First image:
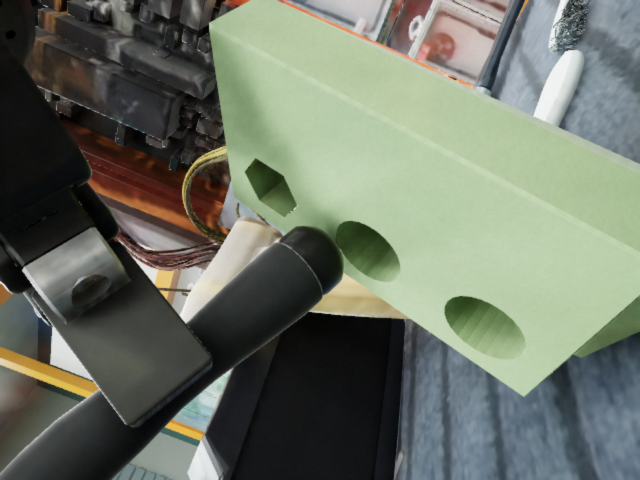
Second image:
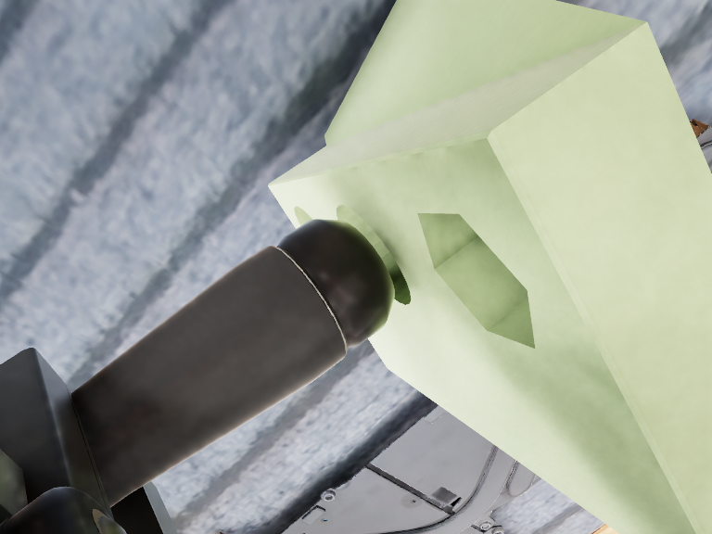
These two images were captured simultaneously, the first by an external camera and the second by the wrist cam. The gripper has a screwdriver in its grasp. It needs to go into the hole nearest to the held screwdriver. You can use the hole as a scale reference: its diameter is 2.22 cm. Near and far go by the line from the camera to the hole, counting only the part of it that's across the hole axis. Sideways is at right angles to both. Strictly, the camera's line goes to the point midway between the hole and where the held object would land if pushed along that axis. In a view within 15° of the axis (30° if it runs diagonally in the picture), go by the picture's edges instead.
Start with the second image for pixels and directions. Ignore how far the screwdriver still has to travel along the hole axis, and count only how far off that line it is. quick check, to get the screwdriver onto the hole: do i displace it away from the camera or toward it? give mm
away from the camera, 11 mm
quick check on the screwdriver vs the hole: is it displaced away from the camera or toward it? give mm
toward the camera, 11 mm
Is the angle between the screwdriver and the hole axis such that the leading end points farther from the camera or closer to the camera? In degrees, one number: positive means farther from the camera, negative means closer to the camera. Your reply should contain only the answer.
7
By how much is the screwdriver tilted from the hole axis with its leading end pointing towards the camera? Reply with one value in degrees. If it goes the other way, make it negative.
-7
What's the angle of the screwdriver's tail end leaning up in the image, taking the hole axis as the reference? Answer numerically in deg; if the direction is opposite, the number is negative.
1
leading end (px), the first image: (328, 245)
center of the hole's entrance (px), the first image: (367, 252)
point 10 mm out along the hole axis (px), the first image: (346, 275)
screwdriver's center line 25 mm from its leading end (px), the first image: (265, 298)
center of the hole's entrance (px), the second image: (372, 255)
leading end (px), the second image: (370, 257)
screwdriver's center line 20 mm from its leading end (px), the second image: (269, 327)
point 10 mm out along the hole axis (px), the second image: (328, 286)
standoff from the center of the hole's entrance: 3 mm
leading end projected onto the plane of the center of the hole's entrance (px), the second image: (385, 245)
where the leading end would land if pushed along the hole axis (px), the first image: (335, 238)
